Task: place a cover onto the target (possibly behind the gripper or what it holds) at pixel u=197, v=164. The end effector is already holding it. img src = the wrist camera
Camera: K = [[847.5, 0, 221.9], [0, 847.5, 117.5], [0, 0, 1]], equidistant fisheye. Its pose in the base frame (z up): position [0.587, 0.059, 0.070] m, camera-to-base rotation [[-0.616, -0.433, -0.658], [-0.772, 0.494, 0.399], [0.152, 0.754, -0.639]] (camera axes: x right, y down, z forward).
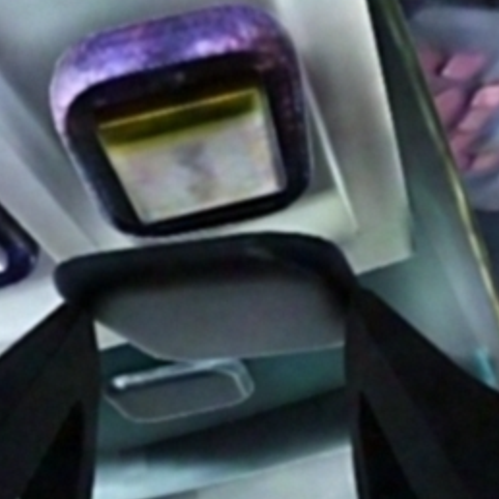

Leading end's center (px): x=224, y=298
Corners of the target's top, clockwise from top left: x=90, y=129, x=264, y=86, x=289, y=193, x=141, y=228
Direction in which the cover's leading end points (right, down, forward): [-0.02, -0.86, 0.50]
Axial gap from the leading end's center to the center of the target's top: 0.0268 m
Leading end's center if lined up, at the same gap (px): x=222, y=309
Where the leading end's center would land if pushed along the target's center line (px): x=198, y=151
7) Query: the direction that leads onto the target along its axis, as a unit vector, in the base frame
[0.00, 0.00, -1.00]
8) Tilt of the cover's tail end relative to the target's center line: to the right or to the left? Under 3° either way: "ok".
Left
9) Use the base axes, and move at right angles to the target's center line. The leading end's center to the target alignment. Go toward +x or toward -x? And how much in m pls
-x, 0.0025 m
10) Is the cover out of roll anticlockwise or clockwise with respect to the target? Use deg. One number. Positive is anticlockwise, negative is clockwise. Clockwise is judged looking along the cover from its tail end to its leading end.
8
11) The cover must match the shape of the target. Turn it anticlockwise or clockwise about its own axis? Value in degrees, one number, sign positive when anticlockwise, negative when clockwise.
-8
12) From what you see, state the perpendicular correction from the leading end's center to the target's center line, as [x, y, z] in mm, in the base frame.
[-2.5, 2.3, 0.0]
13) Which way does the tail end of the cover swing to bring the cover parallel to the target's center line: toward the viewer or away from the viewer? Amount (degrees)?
Toward, 10°
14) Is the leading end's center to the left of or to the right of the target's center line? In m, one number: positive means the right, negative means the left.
0.0005
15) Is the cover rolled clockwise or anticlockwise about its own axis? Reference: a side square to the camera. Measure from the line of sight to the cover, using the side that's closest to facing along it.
Anticlockwise
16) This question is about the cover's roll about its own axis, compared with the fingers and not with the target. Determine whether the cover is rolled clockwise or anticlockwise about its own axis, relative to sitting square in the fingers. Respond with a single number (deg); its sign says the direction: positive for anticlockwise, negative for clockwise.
16
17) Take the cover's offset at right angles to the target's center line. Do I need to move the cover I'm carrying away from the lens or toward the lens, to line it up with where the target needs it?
I need to move it away from the lens.
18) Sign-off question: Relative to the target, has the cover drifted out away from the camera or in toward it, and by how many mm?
In toward the camera, 3.3 mm
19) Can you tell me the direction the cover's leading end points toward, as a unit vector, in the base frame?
[0.06, -0.21, -0.98]
